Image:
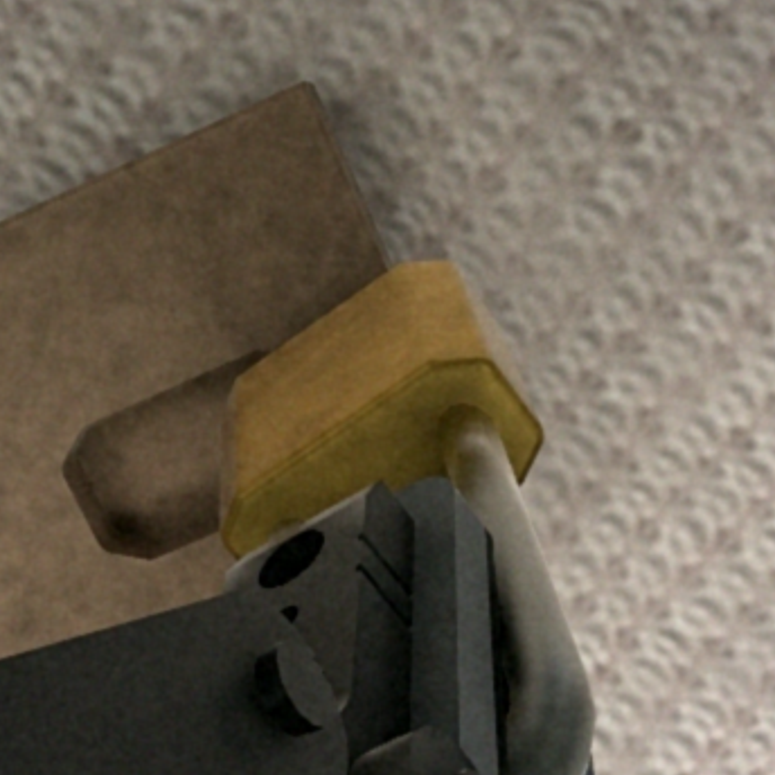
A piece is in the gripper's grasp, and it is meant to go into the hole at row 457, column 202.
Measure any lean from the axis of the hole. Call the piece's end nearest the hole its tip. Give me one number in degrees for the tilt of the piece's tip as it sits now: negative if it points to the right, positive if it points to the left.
+5°
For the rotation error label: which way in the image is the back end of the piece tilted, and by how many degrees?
Right, 5°
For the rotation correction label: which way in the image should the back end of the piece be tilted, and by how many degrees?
Left, 5°
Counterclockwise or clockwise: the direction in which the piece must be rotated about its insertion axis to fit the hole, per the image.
clockwise
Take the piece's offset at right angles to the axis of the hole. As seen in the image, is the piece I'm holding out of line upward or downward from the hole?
upward
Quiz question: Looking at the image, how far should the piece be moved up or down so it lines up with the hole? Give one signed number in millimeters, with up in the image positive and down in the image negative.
-15.5 mm
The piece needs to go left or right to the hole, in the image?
Left
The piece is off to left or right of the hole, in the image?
Right
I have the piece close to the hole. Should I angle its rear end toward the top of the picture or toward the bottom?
Top
